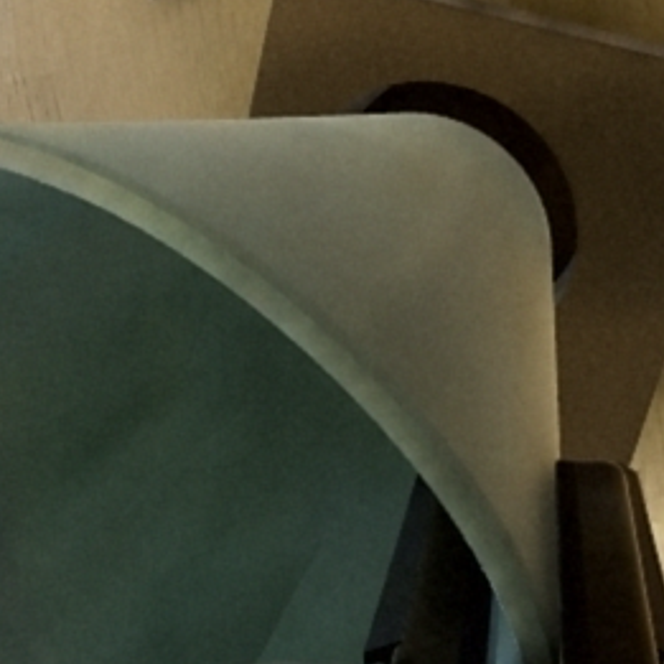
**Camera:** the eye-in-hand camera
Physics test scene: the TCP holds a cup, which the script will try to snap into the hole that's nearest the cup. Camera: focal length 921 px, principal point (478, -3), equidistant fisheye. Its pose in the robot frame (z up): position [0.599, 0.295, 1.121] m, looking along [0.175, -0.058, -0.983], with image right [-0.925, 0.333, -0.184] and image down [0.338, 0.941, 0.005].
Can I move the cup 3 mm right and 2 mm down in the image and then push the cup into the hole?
Not yet. That move goes the wrong way. Move the cup 3 mm left and 2 mm down in the image. Then guide it straight in.

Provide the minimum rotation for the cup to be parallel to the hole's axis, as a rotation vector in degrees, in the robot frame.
[1, -1, 0]

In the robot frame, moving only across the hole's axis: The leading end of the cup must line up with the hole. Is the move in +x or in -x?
+x

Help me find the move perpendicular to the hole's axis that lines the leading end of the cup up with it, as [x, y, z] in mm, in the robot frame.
[3.3, 1.0, 0.0]

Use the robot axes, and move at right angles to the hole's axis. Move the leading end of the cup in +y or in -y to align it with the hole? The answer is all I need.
+y

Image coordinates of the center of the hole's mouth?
(427, 229)

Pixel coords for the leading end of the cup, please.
(418, 243)

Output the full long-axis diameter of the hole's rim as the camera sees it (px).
296 px

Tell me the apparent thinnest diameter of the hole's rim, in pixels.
276 px

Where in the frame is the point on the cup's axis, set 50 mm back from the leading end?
(335, 331)

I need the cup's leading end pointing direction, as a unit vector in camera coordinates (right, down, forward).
[0.19, -0.02, 0.98]

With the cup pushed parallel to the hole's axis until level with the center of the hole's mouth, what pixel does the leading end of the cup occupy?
(439, 221)

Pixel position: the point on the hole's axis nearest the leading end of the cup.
(404, 252)

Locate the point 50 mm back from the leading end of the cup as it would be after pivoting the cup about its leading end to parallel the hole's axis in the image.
(337, 327)
